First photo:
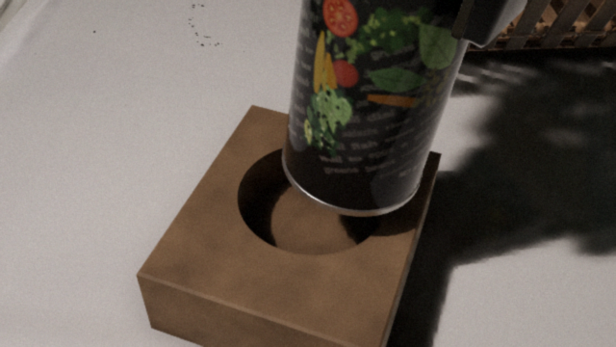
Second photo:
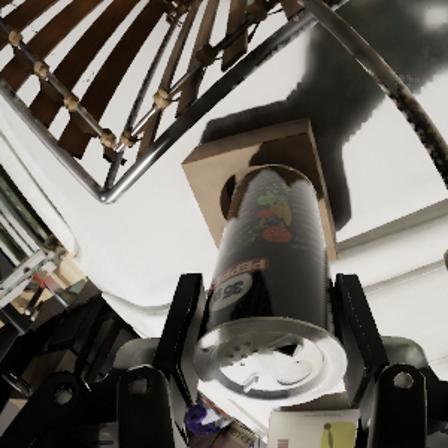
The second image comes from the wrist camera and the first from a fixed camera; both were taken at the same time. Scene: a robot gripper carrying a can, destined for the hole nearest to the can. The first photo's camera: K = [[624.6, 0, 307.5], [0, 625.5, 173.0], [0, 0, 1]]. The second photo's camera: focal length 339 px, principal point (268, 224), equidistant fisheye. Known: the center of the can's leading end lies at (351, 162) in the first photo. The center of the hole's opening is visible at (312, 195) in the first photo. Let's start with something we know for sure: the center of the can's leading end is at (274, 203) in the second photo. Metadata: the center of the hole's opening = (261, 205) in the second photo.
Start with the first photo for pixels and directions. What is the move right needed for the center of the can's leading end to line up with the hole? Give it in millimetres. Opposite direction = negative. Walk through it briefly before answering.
Leading end at (351, 162), hole at (312, 195)
Gap along the axis ≈ 11.7 mm
Pushed straight in, it lands at (348, 190)
Its miss has a component of 35.9 px right
Scale that way ≈ 3.35 px/mm
Offset = 35.9 / 3.35 = 10.7 mm
Answer: -10.7
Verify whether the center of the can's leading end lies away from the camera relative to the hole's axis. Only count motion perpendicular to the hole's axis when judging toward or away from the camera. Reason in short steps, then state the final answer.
The first photo: leading end at (351, 162), hole at (312, 195)
The second photo: leading end at (274, 203), hole at (261, 205)
Let g be the gap along the axis, d the offset away from the first photo's camera, and s the offset to the right in the first photo
s ≈ 10.7 mm
In the first photo it looks 9.7 mm out along the axis: 0.68 g + 0.73 d - 0.03 s = 9.7
In the second photo it looks -2.4 mm out along the axis: 0.51 g - 0.61 d - 0.61 s = -2.4
Solving: g = 11.6 mm, d = 2.9 mm
Answer: Yes
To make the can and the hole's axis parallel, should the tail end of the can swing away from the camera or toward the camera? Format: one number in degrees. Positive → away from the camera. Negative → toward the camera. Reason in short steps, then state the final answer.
Leading end at (351, 162)
30 mm back along its center line: (370, 80)
If it were straight, that would be at (360, 78)
The difference has a component of 1.3 px toward the camera
At about 2.39 px/mm, that's 1.3 / 2.39 = 0.5 mm
Its tail end leans asin(0.5 / 30) = 1° that way, so its leading end points away from the camera
Answer: 1
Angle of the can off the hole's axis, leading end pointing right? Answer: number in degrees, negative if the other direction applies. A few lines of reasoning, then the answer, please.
Leading end at (351, 162)
30 mm back along its center line: (370, 80)
If it were straight, that would be at (360, 78)
The difference has a component of 10.2 px right
At about 3.97 px/mm, that's 10.2 / 3.97 = 2.6 mm
Its tail end leans asin(2.6 / 30) = 5° that way, so its leading end points left
Answer: -5
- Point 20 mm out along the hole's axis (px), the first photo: (314, 145)
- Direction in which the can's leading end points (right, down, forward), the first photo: [-0.11, 0.68, 0.72]
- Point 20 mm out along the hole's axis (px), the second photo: (256, 226)
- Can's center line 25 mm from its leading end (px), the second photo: (273, 232)
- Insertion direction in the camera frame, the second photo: [0.11, -0.54, 0.84]
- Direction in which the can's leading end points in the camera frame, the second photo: [0.03, -0.51, 0.86]
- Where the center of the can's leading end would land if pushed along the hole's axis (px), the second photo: (276, 192)
